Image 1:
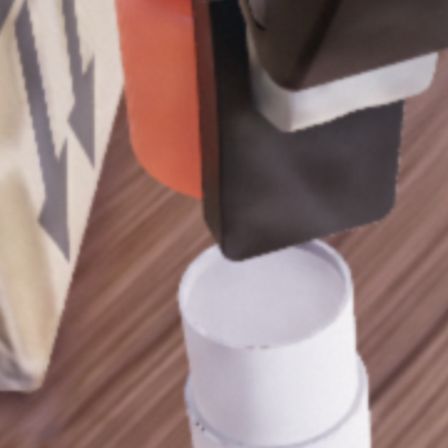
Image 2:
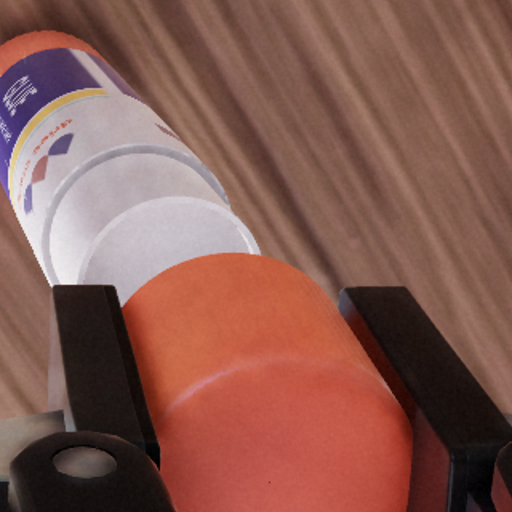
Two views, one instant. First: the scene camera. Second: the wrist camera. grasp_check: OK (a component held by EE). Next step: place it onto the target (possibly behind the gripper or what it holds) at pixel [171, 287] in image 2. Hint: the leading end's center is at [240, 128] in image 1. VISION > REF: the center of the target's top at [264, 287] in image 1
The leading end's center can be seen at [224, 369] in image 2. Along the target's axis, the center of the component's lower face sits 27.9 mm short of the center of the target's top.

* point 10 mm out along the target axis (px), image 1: [258, 231]
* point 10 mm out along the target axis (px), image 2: [191, 317]
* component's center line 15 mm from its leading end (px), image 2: [254, 434]
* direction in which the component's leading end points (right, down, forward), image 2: [-0.01, -0.32, 0.95]
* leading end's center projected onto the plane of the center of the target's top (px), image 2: [162, 279]
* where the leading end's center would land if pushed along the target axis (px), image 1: [259, 295]
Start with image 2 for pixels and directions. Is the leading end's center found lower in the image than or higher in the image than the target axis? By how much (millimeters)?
1.2 mm higher
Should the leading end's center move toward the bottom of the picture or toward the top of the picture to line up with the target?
down
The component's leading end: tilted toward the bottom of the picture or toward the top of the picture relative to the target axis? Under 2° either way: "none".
none
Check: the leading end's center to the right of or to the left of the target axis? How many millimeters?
1.2 mm left
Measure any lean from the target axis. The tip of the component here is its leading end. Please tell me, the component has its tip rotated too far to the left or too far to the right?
Too far to the right.
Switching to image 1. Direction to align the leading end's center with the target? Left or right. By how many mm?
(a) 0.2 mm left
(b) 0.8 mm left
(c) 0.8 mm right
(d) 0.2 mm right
c
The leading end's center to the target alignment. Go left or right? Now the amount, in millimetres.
0.8 mm right
